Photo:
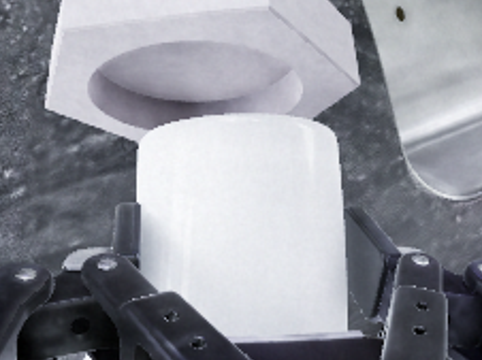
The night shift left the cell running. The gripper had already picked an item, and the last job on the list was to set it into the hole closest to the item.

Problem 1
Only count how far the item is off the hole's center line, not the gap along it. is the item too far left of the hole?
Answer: no
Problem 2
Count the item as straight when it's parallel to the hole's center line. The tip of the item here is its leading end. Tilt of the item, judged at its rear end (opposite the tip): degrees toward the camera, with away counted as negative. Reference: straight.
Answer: -6°
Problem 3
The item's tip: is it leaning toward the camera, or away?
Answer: toward
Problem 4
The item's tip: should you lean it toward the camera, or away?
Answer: away
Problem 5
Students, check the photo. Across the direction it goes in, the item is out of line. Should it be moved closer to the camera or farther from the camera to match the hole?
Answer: Closer
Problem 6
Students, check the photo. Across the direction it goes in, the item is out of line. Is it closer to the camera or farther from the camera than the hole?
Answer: Farther
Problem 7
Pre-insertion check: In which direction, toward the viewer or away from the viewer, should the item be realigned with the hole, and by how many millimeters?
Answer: Toward the viewer, 11.9 mm
